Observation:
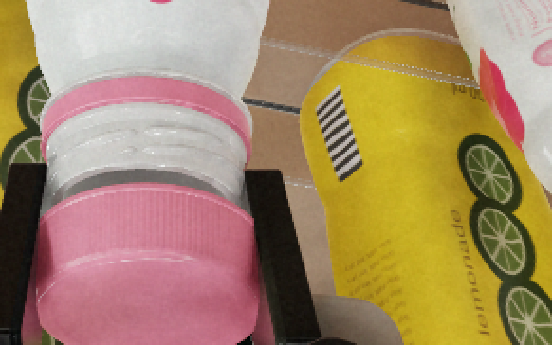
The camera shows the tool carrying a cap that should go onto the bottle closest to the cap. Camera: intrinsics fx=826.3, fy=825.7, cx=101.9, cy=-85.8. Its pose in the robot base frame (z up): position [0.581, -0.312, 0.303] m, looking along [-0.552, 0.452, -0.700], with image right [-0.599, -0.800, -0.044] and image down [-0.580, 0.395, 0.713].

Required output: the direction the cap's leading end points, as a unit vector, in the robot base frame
[-0.08, 0.07, -0.99]
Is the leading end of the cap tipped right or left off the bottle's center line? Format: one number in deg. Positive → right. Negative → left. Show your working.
Leading end at [146, 247]
10 mm back along its center line: [147, 304]
If it were straight, that would be at [146, 306]
The difference has a component of 1.0 px right
At about 5.96 px/mm, that's 1.0 / 5.96 = 0.2 mm
Its tail end leans asin(0.2 / 10) = 1° that way, so its leading end points left
Answer: -1
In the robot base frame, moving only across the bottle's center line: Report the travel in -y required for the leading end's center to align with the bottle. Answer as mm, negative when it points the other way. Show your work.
Move right ≈ -0.4 mm, along [-0.57, -0.82, 0.00]
Move away from the camera ≈ 0.1 mm, along [-0.82, 0.57, 0.00]
y: -0.4 × -0.82 + 0.1 × 0.57 = 0.4 mm
Answer: -0.4
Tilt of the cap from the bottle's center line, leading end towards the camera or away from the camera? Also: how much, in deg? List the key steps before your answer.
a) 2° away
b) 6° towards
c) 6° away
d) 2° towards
Leading end at [146, 247]
10 mm back along its center line: [147, 304]
If it were straight, that would be at [146, 306]
The difference has a component of 2.3 px towards the camera
At about 2.17 px/mm, that's 2.3 / 2.17 = 1.1 mm
Its tail end leans asin(1.1 / 10) = 6° that way, so its leading end points away from the camera
Answer: c
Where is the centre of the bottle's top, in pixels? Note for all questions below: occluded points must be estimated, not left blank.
[144, 209]
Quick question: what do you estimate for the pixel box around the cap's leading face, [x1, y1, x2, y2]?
[31, 182, 264, 303]
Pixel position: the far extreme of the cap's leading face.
[146, 303]
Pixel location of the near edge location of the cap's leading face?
[147, 181]
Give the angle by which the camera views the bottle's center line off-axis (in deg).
65°
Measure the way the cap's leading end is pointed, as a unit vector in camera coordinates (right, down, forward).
[0.03, -0.63, 0.77]
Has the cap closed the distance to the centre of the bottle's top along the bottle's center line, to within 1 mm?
No
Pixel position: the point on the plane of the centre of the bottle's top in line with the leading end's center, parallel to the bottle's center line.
[147, 209]
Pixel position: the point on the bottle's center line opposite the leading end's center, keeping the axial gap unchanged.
[144, 247]
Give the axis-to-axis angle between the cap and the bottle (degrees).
6°
